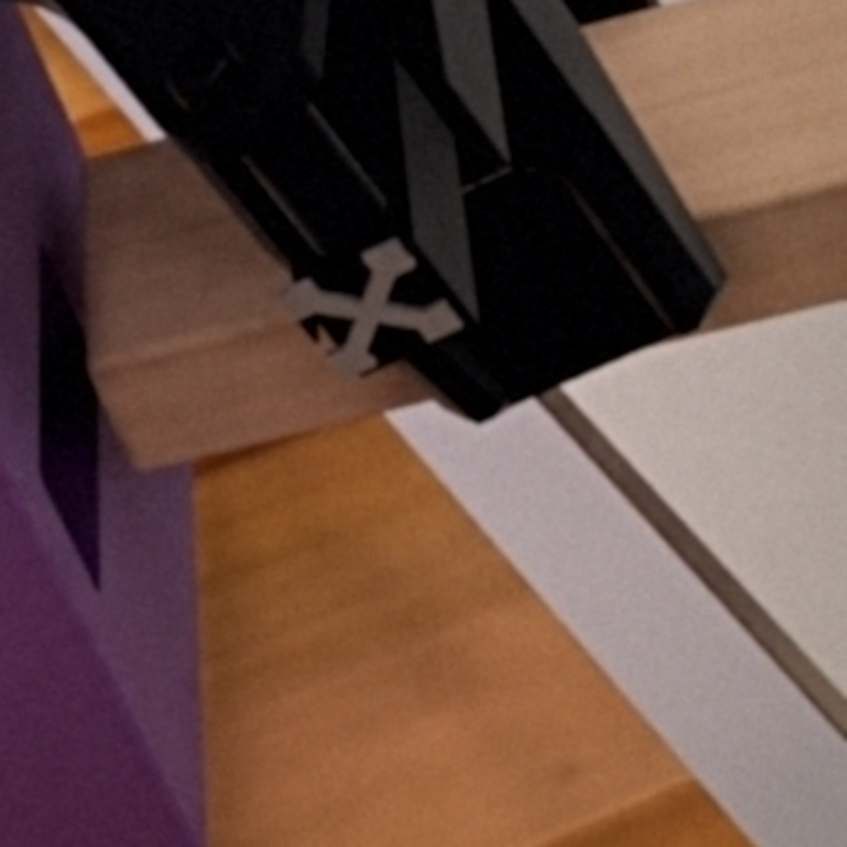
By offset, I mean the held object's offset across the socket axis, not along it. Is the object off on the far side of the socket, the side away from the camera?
Yes

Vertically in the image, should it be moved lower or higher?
Lower
